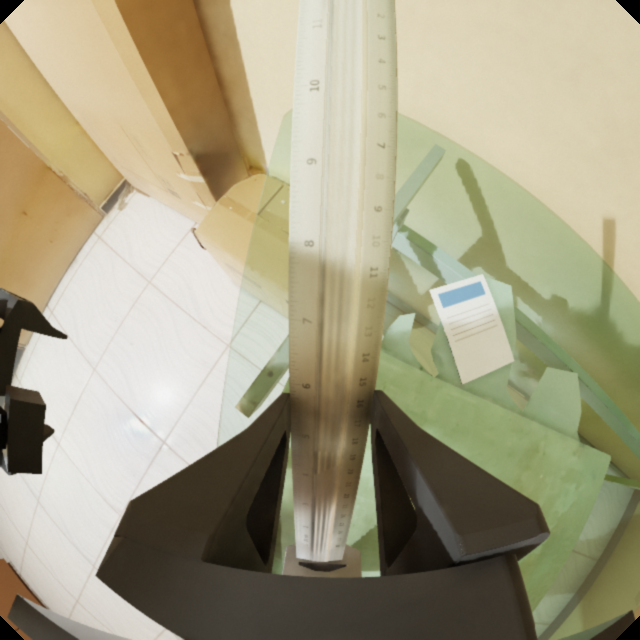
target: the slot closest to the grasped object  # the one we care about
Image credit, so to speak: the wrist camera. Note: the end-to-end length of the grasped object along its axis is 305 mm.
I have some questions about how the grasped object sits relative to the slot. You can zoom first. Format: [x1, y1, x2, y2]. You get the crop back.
[230, 440, 380, 590]
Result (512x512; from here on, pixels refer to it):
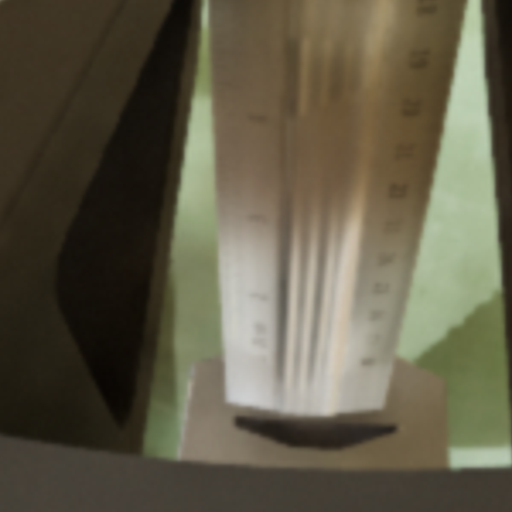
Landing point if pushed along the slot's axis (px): [301, 435]
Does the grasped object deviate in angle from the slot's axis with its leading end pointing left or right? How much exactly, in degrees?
Right, 1 deg
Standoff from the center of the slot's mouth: 1.5 cm
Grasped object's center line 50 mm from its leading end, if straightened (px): [320, 292]
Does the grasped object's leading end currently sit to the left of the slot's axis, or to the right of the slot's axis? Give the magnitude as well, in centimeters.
Left, 0.3 cm
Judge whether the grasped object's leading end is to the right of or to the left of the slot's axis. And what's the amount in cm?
Left, 0.3 cm
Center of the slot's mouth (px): [316, 435]
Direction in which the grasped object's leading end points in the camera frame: [-0.03, 0.93, 0.36]
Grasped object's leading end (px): [304, 409]
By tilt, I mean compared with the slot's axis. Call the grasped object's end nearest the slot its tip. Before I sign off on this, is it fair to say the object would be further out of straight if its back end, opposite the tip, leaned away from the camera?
No
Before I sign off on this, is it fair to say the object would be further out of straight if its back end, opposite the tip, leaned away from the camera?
No
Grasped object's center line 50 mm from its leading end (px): [314, 301]
